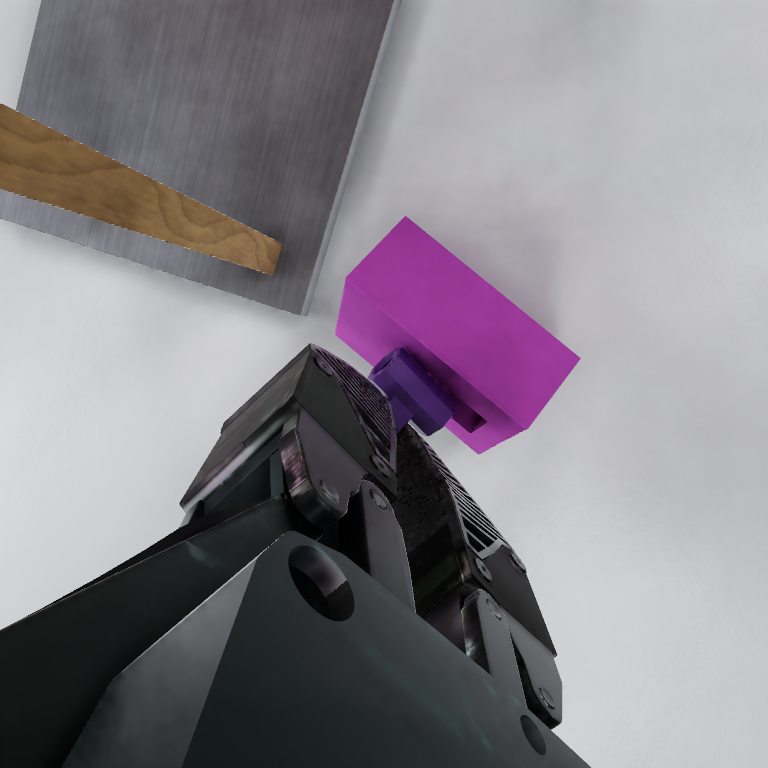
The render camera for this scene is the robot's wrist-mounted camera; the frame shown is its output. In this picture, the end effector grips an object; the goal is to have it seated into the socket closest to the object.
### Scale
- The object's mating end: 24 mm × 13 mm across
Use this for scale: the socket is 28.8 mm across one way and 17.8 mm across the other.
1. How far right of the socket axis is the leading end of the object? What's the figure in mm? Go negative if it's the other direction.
-7.7
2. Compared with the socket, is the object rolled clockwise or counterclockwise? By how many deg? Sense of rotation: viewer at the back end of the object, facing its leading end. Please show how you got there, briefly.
Across its leading end, its midline runs from (398, 347) to (453, 404)
Matched to the socket, that would run from (396, 348) to (457, 403)
So it's rolled about 18° clockwise
Final answer: Clockwise, 18°
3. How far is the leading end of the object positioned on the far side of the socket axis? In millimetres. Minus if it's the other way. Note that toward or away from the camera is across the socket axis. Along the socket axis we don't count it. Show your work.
Leading end at (426, 376), socket at (442, 397)
Gap along the axis ≈ 0.8 mm
Pushed straight in, it lands at (428, 374)
Its miss has a component of 9.1 px towards the camera
Scale that way ≈ 1.17 px/mm
Offset = 9.1 / 1.17 = 7.8 mm
Final answer: -7.8
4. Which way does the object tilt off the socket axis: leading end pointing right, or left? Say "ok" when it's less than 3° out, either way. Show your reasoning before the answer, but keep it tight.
Leading end at (426, 376)
10 mm back along its center line: (404, 400)
If it were straight, that would be at (405, 400)
The difference has a component of 1.2 px left
At about 3.47 px/mm, that's 1.2 / 3.47 = 0.3 mm
Its back end leans asin(0.3 / 10) = 2° that way, so its leading end points right
Final answer: ok
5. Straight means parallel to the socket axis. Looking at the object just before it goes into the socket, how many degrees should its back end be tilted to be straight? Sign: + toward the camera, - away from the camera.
+5°
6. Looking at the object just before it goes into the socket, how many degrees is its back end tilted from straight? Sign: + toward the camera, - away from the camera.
-5°
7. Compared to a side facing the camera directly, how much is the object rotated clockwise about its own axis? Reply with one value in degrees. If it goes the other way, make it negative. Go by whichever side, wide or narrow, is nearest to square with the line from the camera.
16
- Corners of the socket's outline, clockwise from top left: (411, 358), (487, 421), (470, 433), (400, 375)
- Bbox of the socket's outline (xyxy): [400, 358, 487, 433]
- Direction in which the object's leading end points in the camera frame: [0.66, -0.72, 0.20]
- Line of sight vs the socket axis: 70°
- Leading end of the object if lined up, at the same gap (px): (440, 399)
